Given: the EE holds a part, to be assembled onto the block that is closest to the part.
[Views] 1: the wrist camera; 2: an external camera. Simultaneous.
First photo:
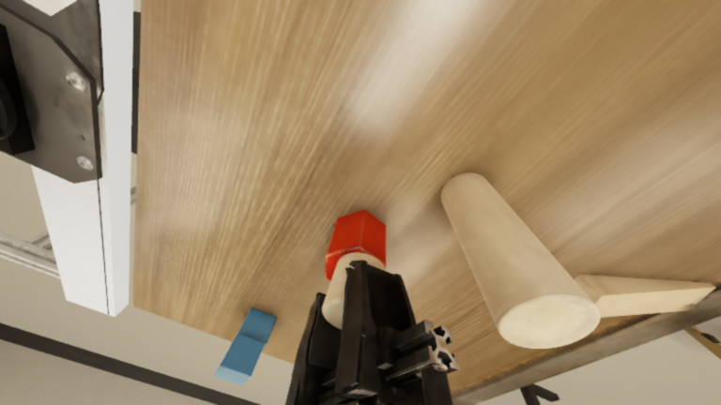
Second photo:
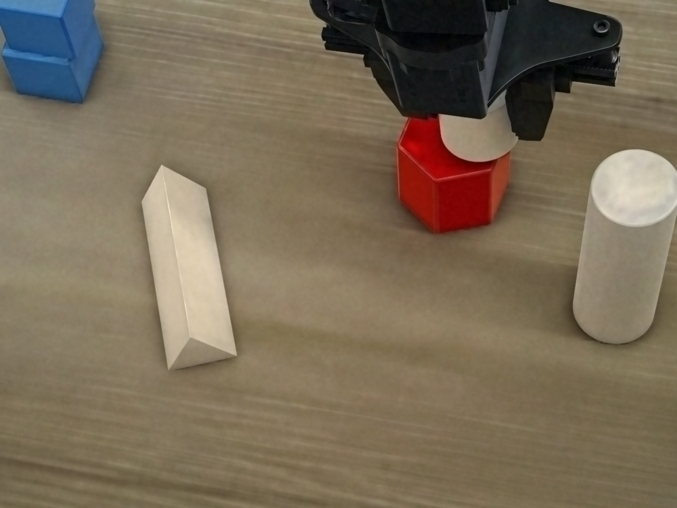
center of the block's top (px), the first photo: [354, 271]
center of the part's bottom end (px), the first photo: [361, 270]
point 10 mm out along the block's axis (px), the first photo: [352, 285]
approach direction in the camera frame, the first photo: [0.09, -0.53, 0.85]
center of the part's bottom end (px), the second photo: [480, 130]
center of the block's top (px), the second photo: [453, 134]
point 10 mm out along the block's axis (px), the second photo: [453, 120]
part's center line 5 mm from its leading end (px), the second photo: [480, 121]
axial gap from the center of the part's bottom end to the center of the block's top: 6 mm
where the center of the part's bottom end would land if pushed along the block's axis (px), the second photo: [480, 138]
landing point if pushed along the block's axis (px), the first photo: [362, 262]
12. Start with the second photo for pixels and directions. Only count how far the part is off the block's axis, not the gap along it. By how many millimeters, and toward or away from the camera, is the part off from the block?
2 mm toward the camera.
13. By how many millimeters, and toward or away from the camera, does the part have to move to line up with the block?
2 mm away from the camera.
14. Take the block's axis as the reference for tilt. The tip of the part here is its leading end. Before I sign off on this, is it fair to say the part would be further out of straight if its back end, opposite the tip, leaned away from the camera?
Yes
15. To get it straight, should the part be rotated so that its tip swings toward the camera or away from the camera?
Away from the camera
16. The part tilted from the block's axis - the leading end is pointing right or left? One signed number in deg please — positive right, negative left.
3
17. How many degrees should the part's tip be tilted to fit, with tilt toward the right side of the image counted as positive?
-3°
